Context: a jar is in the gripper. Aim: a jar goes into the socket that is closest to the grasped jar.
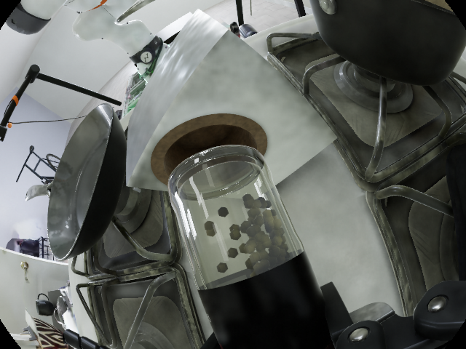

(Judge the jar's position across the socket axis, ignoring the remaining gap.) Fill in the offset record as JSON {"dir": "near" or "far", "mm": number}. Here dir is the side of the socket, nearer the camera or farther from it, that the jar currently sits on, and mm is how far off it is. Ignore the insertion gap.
{"dir": "near", "mm": 5.1}
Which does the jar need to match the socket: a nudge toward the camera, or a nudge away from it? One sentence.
It needs a nudge away from the camera.
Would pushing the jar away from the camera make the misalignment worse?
No
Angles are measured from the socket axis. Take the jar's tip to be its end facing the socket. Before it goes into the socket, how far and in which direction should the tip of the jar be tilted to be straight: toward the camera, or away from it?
5° away from the camera
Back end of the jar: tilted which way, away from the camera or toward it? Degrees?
Away from the camera, 5°
